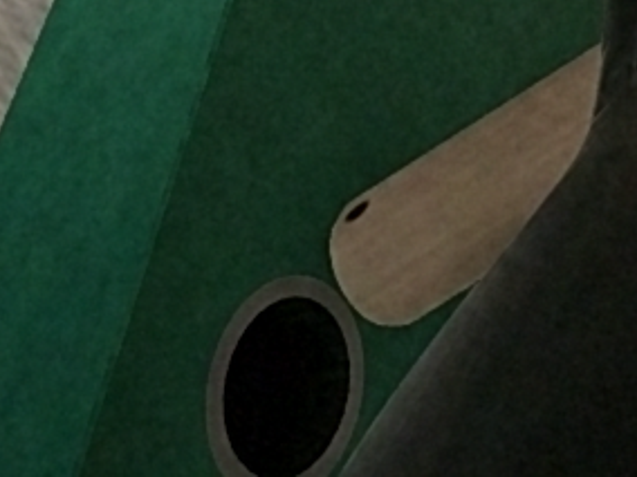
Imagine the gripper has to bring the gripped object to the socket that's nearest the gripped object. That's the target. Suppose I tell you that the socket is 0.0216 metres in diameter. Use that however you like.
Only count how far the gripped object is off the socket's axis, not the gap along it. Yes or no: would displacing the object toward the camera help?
No

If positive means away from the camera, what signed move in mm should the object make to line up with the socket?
+8 mm

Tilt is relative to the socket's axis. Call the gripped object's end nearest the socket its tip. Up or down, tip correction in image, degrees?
Up 18°

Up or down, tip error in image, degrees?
Down 18°

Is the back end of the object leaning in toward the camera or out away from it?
away

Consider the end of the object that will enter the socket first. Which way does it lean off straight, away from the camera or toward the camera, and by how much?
Toward the camera, 6°
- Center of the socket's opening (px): (289, 385)
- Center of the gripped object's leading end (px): (370, 268)
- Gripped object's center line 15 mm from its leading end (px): (470, 204)
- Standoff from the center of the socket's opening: 21 mm
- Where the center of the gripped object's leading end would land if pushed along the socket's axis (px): (238, 300)
